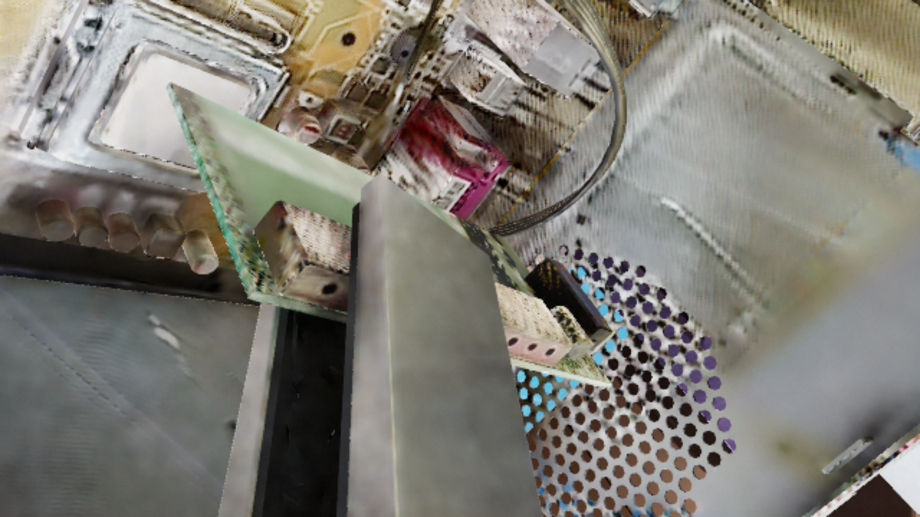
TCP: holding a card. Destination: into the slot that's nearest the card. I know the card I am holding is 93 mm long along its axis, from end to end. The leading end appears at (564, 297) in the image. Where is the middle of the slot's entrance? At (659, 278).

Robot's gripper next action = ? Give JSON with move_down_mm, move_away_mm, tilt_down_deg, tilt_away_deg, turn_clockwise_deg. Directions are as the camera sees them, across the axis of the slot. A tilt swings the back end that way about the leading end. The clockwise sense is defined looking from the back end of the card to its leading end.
{"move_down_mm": -10.8, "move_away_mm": 10.6, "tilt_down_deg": 6, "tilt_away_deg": 0, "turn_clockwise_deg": 0}

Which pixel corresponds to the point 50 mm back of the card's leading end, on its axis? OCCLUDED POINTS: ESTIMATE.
(424, 239)

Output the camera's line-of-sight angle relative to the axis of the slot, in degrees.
26 degrees

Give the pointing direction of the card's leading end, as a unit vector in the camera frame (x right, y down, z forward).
[0.62, 0.25, 0.75]

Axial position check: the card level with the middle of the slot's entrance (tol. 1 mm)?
no

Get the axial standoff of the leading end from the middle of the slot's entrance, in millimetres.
66.3 mm

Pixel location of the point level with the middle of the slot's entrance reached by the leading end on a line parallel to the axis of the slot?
(682, 321)

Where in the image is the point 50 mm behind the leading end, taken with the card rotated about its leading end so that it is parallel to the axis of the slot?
(417, 267)

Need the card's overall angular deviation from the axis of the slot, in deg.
6 degrees
